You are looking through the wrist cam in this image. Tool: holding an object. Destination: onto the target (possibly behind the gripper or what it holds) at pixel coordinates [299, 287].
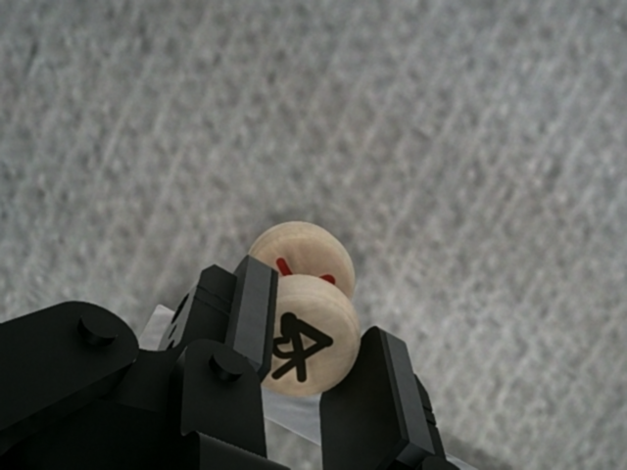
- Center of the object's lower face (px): [298, 321]
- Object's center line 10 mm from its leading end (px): [298, 347]
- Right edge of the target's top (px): [353, 285]
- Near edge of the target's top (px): [296, 235]
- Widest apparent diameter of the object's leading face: 112 px
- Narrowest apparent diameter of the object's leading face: 97 px
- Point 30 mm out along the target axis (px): [302, 336]
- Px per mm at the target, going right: 4.6
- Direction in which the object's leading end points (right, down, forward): [-0.02, -0.40, 0.92]
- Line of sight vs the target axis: 17°
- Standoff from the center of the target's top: 6.8 mm
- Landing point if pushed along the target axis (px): [298, 311]
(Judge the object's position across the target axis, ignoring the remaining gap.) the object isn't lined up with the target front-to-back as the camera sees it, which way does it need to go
forward, toward the camera
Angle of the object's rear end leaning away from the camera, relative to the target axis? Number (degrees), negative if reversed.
+11
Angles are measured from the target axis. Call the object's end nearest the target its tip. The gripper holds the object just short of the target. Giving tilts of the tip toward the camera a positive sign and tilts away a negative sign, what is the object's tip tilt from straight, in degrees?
+11°
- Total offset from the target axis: 5.4 mm
